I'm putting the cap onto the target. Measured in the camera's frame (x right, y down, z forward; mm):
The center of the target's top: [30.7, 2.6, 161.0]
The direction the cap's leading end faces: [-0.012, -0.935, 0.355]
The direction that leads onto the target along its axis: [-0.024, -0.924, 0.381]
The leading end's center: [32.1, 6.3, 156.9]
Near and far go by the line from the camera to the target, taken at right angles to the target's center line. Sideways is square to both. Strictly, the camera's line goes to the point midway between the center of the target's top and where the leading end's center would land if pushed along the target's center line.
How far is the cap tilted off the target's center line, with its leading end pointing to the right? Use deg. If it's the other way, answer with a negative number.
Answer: 1
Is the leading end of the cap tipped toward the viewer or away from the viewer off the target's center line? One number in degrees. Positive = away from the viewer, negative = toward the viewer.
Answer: -1
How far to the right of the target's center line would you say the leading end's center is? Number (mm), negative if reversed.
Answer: 1.8
